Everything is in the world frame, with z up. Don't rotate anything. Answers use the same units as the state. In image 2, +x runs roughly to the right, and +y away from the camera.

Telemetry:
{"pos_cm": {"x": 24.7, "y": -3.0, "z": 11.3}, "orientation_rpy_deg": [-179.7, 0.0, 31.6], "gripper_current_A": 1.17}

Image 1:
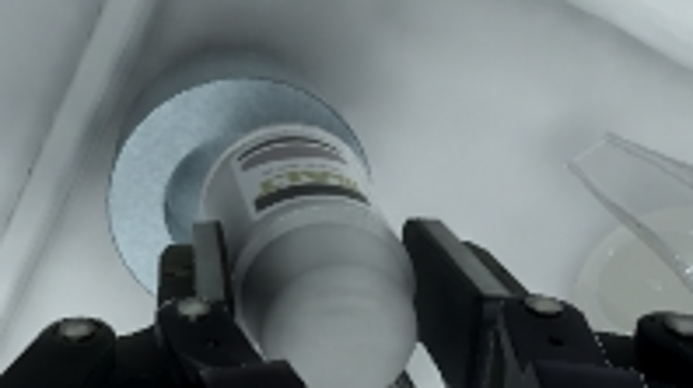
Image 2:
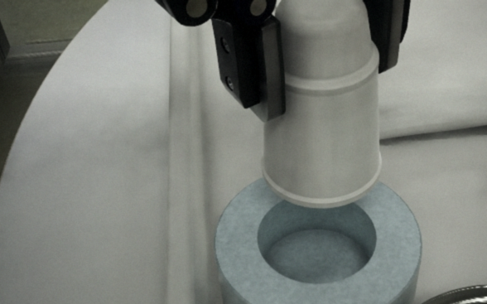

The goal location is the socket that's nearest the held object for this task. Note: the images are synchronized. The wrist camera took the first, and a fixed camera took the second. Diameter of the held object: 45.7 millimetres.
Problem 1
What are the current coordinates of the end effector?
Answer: {"x": 24.7, "y": -3.0, "z": 11.3}
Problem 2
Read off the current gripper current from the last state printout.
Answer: 1.17 A
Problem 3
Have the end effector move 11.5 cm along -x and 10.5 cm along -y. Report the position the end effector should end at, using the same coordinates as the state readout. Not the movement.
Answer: {"x": 13.2, "y": -13.5, "z": 11.3}
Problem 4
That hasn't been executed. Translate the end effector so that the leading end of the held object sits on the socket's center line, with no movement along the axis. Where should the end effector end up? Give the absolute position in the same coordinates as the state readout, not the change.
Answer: {"x": 24.4, "y": -4.4, "z": 11.3}
